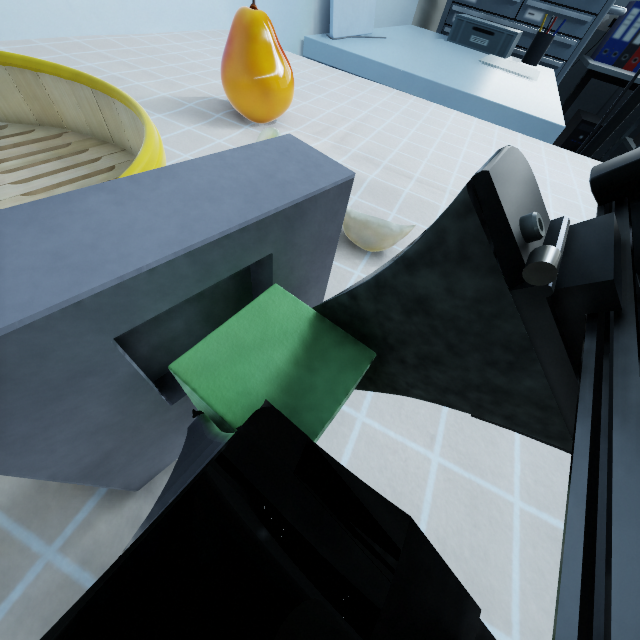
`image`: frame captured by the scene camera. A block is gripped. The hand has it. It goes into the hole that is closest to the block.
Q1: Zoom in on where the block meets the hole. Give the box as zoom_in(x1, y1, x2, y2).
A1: zoom_in(20, 150, 380, 510)
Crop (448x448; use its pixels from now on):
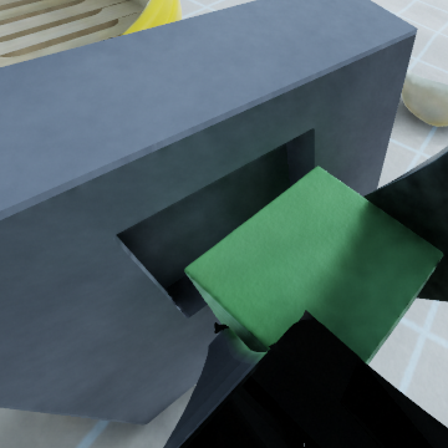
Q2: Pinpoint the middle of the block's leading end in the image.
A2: x=268, y=249
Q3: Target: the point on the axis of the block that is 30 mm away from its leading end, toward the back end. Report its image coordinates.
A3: x=366, y=331
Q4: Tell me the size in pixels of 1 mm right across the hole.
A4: 4.7
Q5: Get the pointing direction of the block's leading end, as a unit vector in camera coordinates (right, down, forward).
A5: [-0.79, -0.56, 0.26]
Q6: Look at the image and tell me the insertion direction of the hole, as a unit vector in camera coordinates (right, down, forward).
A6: [-0.72, -0.62, 0.30]
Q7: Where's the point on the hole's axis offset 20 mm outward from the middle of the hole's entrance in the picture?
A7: x=305, y=292
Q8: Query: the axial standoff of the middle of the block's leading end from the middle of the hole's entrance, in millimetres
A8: 3.7 mm
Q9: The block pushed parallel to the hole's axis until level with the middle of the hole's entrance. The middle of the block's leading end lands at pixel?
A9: x=258, y=239
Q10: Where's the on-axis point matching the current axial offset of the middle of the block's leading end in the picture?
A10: x=256, y=241
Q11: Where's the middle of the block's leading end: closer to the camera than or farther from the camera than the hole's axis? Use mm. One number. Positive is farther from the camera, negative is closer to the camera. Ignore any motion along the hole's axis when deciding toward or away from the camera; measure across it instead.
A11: 7.1
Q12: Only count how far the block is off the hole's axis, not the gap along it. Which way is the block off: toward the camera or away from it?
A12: Away from the camera, 7.1 mm.
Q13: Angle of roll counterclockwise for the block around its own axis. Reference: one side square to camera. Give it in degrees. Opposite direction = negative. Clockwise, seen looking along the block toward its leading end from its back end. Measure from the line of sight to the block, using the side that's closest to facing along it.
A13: -17
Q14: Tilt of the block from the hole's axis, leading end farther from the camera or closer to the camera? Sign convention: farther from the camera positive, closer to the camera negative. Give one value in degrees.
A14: -1
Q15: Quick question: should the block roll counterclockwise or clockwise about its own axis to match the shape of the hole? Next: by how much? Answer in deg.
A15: 0°
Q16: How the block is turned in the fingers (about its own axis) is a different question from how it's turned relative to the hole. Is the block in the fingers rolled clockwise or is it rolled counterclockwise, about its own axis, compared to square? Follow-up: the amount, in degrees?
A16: counterclockwise, 1°
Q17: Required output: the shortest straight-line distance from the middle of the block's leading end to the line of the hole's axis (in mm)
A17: 7.1 mm
